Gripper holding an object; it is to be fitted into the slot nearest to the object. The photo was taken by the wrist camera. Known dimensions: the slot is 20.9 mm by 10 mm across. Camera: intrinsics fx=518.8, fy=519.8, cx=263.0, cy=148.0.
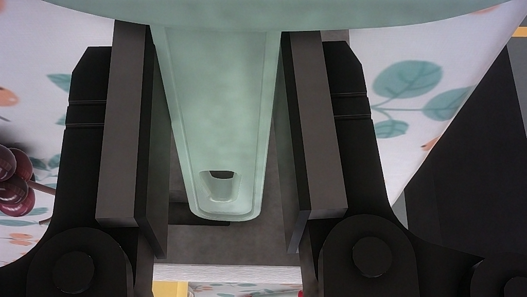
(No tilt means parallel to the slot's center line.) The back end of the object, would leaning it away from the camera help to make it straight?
No

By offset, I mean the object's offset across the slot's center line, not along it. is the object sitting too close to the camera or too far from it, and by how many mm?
too close to the camera, 1.3 mm

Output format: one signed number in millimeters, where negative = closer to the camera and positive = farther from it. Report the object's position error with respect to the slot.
-1.3

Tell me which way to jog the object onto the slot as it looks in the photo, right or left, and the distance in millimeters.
Left, 9.1 millimeters

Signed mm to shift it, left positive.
9.1 mm
